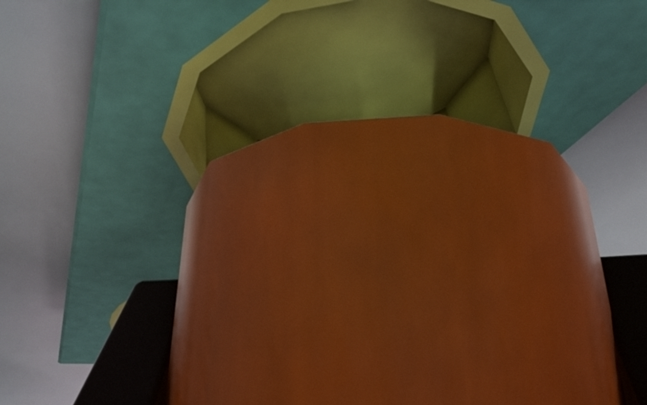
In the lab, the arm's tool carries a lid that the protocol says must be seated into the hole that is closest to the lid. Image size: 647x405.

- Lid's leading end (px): [380, 215]
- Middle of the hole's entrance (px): [356, 136]
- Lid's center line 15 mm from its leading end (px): [385, 348]
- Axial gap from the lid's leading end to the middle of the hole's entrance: 15.7 mm
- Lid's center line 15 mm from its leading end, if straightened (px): [404, 342]
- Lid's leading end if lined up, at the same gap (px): [375, 237]
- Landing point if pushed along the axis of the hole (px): [359, 110]

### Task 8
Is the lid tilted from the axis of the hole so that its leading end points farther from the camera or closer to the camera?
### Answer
Closer

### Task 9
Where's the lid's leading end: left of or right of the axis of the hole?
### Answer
Right

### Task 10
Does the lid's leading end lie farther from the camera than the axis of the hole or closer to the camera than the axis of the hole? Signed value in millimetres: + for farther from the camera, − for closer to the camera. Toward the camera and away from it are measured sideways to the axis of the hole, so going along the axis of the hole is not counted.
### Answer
-5.2

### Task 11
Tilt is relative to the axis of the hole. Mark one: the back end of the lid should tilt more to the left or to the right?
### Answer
right

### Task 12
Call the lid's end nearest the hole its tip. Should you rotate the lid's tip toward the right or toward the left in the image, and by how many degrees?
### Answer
Toward the left, 8°
